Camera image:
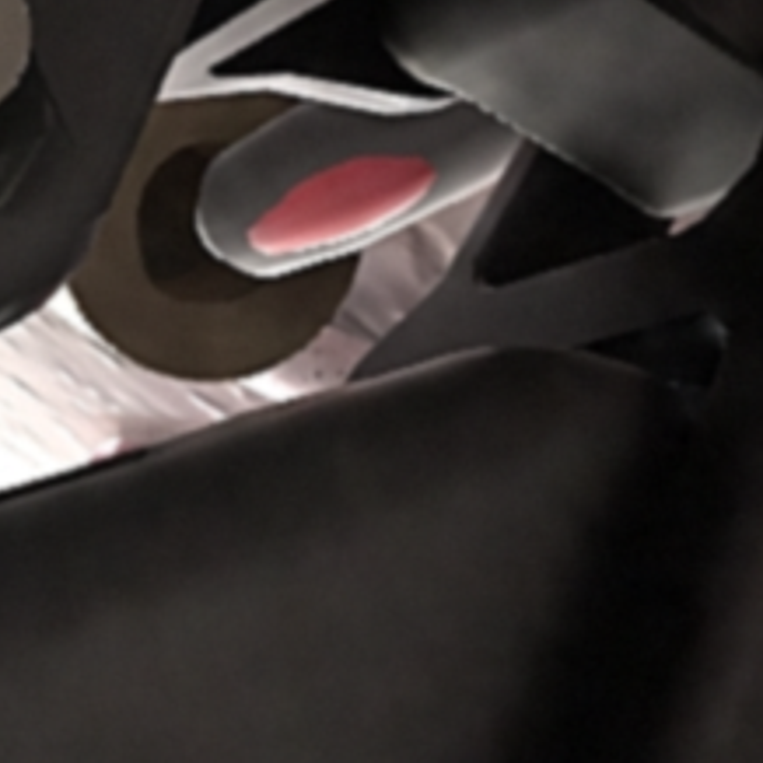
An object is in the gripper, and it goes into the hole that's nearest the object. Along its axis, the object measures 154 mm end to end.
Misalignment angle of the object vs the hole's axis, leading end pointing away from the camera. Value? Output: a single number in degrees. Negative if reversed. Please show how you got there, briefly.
Leading end at (226, 224)
30 mm back along its center line: (368, 158)
If it were straight, that would be at (300, 236)
The difference has a component of 63.3 px farther from the camera
At about 8.22 px/mm, that's 63.3 / 8.22 = 7.7 mm
Its back end leans asin(7.7 / 30) = 15° that way, so its leading end points closer to the camera
So: -15
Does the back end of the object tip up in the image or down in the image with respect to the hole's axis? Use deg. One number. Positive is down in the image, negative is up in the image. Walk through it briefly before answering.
Leading end at (226, 224)
30 mm back along its center line: (368, 158)
If it were straight, that would be at (300, 236)
The difference has a component of 90.1 px up in the image
At about 8.78 px/mm, that's 90.1 / 8.78 = 10.3 mm
Its back end leans asin(10.3 / 30) = 20° that way, so its leading end points down in the image
So: -20
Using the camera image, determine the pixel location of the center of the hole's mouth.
(215, 222)
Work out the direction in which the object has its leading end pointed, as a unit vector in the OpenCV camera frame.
[-0.68, 0.30, 0.66]
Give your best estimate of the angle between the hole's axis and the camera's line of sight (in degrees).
16 degrees
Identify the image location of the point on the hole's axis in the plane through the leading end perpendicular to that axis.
(225, 224)
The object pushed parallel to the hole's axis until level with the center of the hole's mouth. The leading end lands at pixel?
(216, 222)
